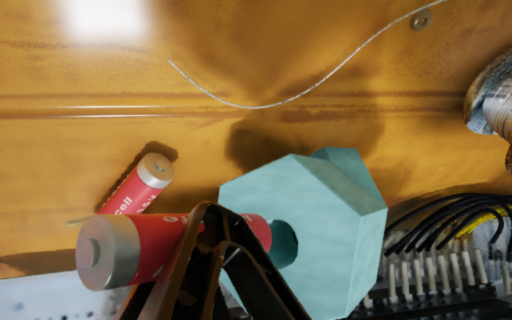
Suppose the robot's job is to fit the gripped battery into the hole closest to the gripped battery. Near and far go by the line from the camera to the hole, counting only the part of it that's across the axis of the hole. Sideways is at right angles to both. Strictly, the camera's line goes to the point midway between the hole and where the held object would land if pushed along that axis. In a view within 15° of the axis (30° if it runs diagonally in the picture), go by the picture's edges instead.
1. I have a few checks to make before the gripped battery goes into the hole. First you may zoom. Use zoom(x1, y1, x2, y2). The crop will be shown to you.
zoom(40, 50, 310, 320)
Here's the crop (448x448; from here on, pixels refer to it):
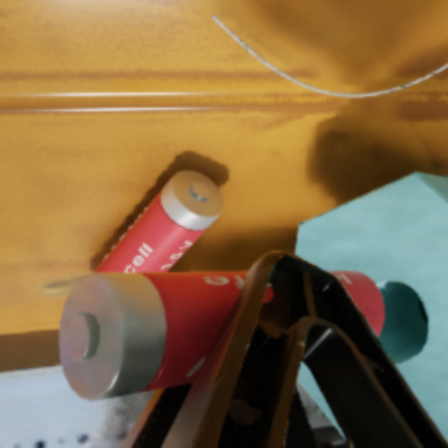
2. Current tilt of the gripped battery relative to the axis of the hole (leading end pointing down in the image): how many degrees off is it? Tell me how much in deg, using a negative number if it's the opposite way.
6
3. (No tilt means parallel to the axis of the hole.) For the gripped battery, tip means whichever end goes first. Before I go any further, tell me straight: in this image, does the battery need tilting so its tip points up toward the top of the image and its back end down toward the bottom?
Yes
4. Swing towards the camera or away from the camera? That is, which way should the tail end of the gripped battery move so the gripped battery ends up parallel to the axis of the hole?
towards
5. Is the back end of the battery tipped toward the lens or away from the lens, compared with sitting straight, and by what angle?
Away from the lens, 6°
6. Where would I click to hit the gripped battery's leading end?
(355, 310)
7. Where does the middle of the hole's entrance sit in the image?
(391, 321)
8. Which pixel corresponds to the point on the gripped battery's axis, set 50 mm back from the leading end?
(90, 335)
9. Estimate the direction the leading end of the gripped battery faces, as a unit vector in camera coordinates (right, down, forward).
[0.60, 0.12, 0.79]
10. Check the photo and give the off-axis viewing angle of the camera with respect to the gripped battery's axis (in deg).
38°
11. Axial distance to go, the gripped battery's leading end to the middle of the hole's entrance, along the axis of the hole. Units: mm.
12.0 mm
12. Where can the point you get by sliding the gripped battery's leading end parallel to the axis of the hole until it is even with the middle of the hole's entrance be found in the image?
(385, 302)
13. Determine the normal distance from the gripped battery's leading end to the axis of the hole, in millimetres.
3.9 mm
